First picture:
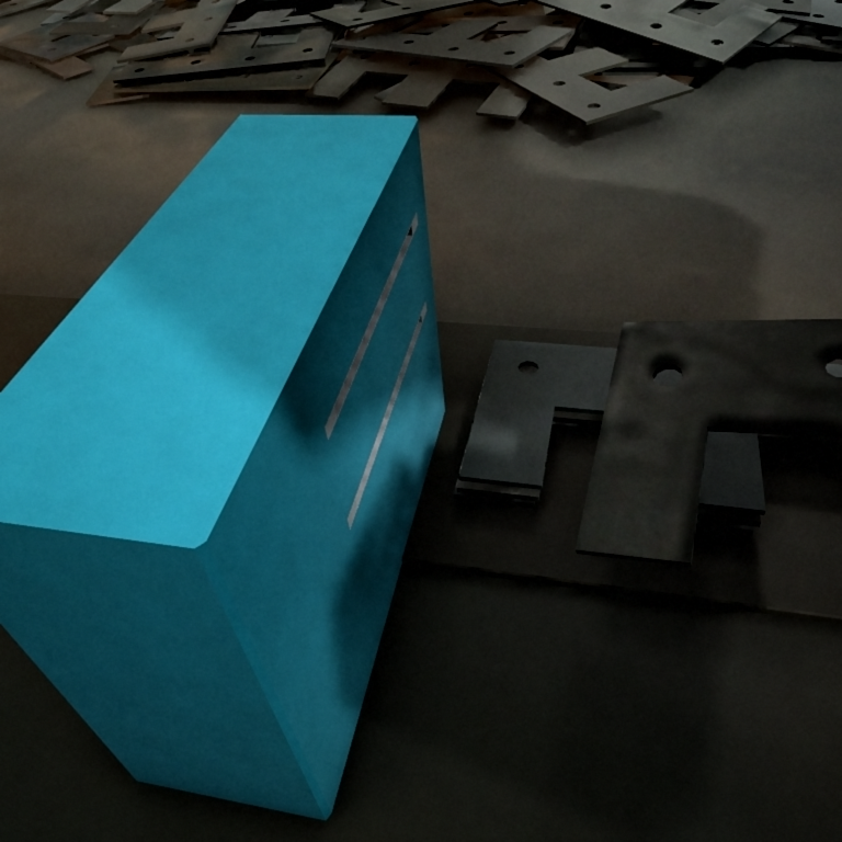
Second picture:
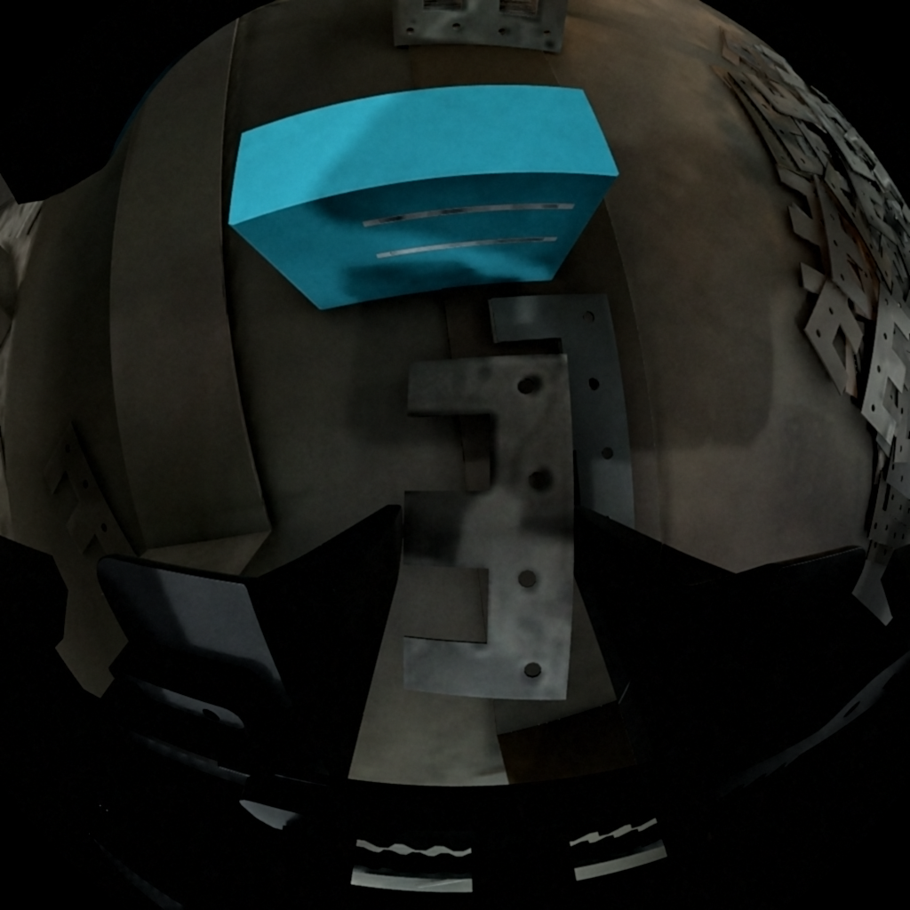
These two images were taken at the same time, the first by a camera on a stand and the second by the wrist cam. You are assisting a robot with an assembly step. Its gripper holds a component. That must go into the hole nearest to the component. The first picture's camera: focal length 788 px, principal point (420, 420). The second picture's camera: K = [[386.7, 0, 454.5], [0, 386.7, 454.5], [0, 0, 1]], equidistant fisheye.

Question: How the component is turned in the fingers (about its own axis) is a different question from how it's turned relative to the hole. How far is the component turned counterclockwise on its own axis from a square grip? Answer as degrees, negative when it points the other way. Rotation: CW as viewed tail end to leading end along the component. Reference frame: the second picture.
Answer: +12.4
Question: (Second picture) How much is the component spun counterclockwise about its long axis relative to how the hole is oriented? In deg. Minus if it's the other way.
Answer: +11.2
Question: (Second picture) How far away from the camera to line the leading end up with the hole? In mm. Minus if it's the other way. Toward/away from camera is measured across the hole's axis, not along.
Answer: -3
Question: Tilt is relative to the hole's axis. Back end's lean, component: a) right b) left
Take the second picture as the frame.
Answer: b
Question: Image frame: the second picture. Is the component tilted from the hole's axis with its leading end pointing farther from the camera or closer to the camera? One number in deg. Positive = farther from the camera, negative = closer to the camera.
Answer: +12.6
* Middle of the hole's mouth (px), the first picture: (392, 399)
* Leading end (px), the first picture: (601, 428)
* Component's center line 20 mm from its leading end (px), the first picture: (722, 433)
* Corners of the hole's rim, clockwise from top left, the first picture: (421, 313), (422, 322), (357, 507), (355, 498)
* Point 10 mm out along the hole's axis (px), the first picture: (446, 404)
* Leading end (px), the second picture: (486, 357)
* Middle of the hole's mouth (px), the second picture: (468, 243)
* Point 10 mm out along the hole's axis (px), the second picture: (472, 271)
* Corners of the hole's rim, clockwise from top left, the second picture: (390, 252), (544, 237), (542, 240), (391, 255)
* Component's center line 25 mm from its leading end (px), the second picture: (487, 438)
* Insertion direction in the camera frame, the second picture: [-0.13, -0.99, -0.05]
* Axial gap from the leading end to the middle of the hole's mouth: 38 mm
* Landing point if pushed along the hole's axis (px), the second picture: (469, 247)
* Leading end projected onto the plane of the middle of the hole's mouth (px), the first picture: (395, 409)
